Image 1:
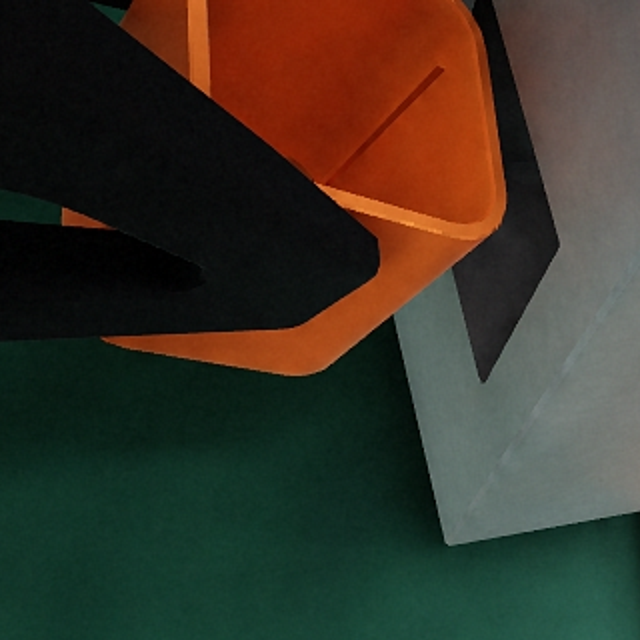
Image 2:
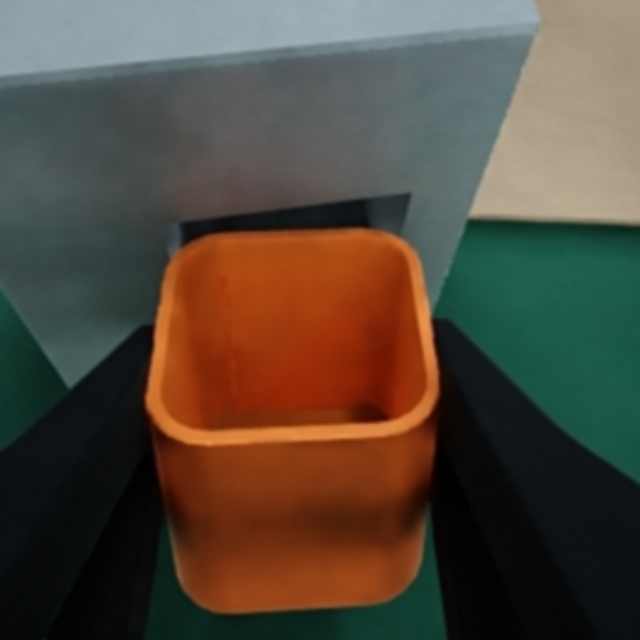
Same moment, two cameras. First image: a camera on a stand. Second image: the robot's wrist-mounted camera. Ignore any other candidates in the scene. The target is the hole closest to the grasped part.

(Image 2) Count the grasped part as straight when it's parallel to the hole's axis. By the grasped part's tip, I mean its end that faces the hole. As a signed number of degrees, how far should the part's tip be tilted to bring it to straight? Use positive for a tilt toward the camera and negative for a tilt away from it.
+24°

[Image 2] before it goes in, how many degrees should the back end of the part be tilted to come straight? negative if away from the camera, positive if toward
-24°

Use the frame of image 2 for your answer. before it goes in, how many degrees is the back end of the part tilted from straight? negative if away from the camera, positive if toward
+24°

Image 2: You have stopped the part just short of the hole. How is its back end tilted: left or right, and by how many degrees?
Left, 6°
